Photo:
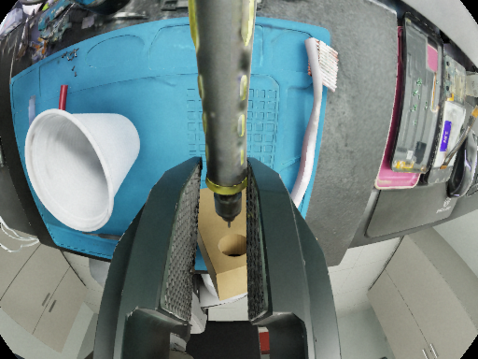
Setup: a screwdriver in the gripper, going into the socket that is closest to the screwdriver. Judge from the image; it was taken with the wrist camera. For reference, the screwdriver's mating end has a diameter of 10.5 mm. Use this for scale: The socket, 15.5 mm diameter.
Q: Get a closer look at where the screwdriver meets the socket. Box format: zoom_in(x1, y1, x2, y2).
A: zoom_in(140, 120, 320, 300)
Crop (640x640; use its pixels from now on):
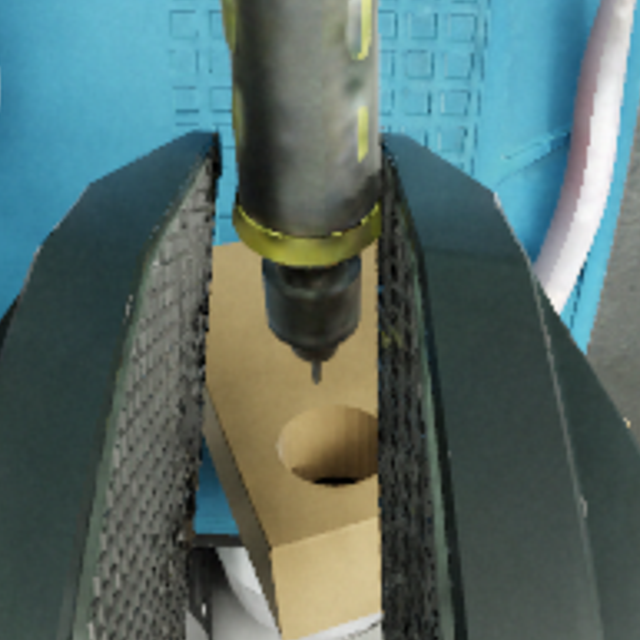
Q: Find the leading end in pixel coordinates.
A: [316, 382]
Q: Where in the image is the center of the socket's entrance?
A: [335, 443]
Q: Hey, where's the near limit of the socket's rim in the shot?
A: [337, 486]
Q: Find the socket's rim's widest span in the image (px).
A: 116 px
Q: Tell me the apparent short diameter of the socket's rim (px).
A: 81 px
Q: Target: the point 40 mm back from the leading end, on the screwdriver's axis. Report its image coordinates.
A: [305, 102]
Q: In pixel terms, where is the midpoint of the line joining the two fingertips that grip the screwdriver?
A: [312, 147]
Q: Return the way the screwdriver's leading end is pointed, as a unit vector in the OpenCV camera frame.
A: [-0.01, 0.77, 0.64]
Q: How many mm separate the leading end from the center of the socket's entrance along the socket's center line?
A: 10.4 mm
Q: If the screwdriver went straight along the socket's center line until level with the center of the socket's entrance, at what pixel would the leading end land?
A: [318, 441]
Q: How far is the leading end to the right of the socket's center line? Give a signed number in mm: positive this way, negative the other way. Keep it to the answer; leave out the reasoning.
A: -2.2
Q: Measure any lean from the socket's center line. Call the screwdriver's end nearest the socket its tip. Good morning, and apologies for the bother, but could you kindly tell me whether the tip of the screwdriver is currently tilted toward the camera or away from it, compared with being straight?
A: Away
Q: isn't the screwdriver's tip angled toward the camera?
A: no
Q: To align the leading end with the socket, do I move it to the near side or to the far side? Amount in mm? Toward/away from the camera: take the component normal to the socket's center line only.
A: Near side, 0.6 mm
